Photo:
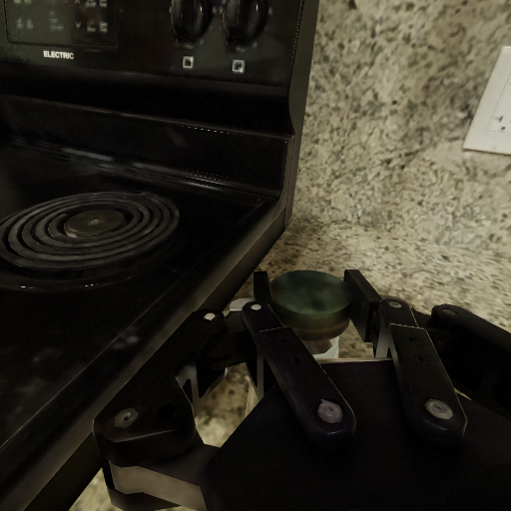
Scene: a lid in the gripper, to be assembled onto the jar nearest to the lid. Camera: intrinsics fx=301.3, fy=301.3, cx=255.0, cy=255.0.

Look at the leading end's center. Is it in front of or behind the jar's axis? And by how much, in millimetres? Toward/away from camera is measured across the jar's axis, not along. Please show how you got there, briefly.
Leading end at [307, 314], jar at [303, 328]
Gap along the axis ≈ 8.9 mm
Pushed straight on, it lands at [304, 325]
Its miss has a component of 2.8 px away from the viewer
Scale that way ≈ 1.3 px/mm
Offset = 2.8 / 1.3 = 2.2 mm
Final answer: 2.2 mm behind
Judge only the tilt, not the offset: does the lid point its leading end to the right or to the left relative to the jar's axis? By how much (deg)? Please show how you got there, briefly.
Leading end at [307, 314]
10 mm back along its center line: [308, 298]
If it were straight, that would be at [309, 300]
The difference has a component of 2.0 px to the left
At about 1.95 px/mm, that's 2.0 / 1.95 = 1.0 mm
Its rear end leans asin(1.0 / 10) = 6° that way, so its leading end points to the right
Final answer: 6° right
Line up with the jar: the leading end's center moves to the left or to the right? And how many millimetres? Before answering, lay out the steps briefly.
Leading end at [307, 314], jar at [303, 328]
Gap along the axis ≈ 8.9 mm
Pushed straight on, it lands at [304, 325]
Its miss has a component of 0.3 px to the right
Scale that way ≈ 1.84 px/mm
Offset = 0.3 / 1.84 = 0.2 mm
Final answer: 0.2 mm left
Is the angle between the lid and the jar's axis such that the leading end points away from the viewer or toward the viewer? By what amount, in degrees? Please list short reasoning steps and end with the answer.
If it were straight, the lid would be seen about 47° from end-on
It's seen about 55° from end-on
Its rear end leans 55 - 47 = 8° away from the viewer, so its leading end points toward the viewer
Final answer: 8° toward
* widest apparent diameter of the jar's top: 72 px
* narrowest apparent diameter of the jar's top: 51 px
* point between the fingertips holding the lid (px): [303, 286]
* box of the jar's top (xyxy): [269, 304, 339, 357]
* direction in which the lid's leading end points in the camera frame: [0.01, 0.91, 0.41]
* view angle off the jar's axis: 45°
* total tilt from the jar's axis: 10°
